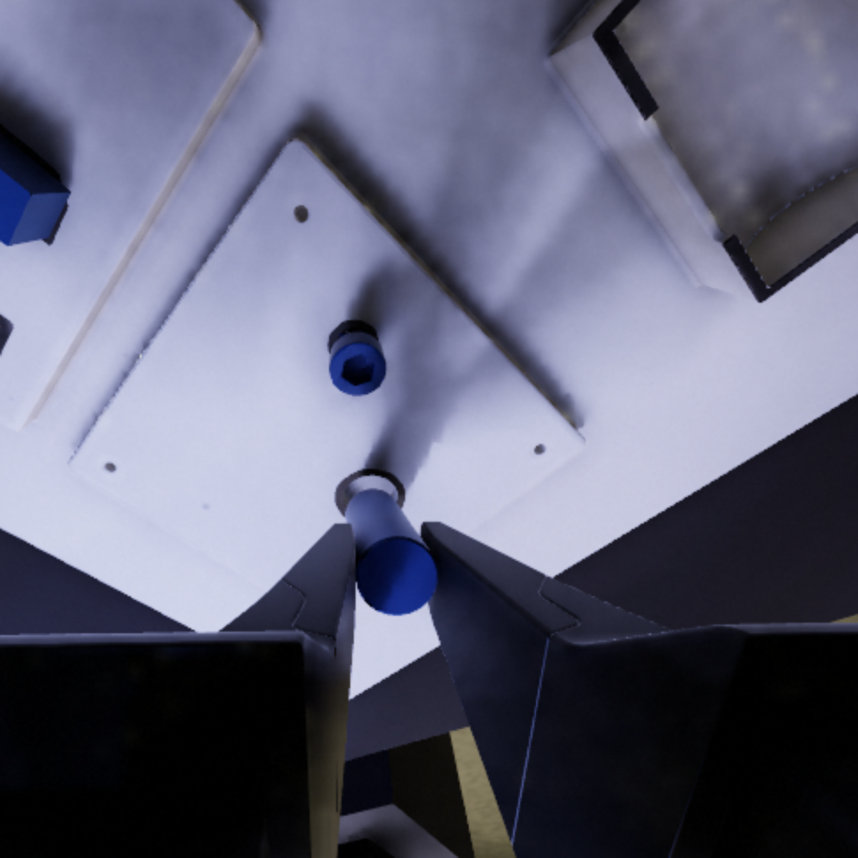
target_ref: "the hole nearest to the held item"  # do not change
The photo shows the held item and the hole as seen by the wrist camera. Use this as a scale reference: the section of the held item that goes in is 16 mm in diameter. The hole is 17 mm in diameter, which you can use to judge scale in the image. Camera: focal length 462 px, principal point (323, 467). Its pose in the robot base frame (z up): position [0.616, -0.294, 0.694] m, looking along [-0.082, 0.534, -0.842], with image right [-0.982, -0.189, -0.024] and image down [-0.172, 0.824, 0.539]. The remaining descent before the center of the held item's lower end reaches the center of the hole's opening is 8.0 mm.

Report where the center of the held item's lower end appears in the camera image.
(372, 514)

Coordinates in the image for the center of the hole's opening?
(370, 498)

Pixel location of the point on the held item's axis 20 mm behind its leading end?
(379, 533)

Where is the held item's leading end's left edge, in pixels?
(345, 517)

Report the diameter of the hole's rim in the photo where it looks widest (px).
55

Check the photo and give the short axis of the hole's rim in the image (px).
44

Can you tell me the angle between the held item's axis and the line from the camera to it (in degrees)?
15

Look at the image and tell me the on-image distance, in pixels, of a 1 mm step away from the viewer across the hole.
2.6

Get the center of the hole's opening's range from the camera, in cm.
14.5 cm

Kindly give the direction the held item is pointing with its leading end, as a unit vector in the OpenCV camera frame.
[0.01, -0.14, 0.99]

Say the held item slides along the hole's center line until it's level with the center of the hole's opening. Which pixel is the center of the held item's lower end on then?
(370, 498)

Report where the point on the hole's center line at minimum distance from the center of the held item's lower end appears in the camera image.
(372, 514)

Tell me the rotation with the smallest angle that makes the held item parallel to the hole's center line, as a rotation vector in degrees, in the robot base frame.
[-24, -4, 0]

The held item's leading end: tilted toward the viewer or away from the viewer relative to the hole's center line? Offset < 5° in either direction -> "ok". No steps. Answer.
away

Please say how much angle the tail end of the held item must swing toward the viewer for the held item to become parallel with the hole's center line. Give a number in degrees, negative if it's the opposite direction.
-24

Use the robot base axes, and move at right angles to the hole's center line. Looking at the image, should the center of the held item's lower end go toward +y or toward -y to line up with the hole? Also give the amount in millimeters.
0.2 mm -y

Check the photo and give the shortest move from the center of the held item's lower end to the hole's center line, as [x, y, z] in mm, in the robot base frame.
[0.1, -0.2, 0.0]

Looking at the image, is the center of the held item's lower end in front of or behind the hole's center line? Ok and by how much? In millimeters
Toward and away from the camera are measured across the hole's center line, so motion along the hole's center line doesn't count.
0.2 mm behind

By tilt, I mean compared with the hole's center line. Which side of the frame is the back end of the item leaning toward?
Right

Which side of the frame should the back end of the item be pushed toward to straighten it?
Left
